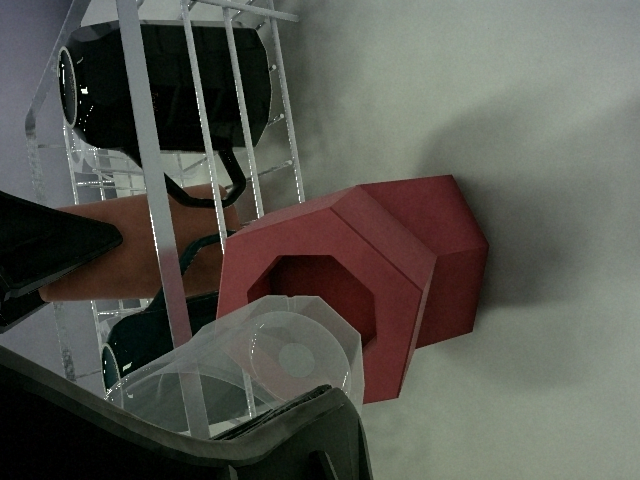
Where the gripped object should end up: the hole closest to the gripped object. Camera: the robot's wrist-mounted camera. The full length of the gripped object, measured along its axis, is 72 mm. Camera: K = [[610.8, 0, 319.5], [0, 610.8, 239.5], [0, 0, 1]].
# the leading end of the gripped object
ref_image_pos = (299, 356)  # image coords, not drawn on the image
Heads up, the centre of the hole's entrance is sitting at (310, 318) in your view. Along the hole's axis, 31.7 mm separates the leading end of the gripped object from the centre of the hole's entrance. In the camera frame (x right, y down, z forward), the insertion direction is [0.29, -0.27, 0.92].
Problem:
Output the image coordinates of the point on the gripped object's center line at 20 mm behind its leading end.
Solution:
(279, 384)

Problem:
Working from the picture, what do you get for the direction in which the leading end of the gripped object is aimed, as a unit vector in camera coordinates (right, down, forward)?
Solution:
[0.28, -0.26, 0.92]

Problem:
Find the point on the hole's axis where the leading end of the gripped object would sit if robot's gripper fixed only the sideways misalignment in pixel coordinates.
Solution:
(282, 354)

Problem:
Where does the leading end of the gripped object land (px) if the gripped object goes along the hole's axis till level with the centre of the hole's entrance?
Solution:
(325, 320)

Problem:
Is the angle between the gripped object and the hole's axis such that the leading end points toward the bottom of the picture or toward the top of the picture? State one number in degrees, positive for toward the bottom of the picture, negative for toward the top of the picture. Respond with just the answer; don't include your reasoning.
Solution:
0

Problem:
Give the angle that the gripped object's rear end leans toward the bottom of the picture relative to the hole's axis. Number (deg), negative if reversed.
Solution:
0

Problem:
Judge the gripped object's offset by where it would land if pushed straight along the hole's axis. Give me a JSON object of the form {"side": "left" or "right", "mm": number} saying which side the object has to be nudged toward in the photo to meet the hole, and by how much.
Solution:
{"side": "left", "mm": 6}

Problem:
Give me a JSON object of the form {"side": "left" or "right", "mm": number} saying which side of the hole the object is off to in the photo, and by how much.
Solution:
{"side": "right", "mm": 6}
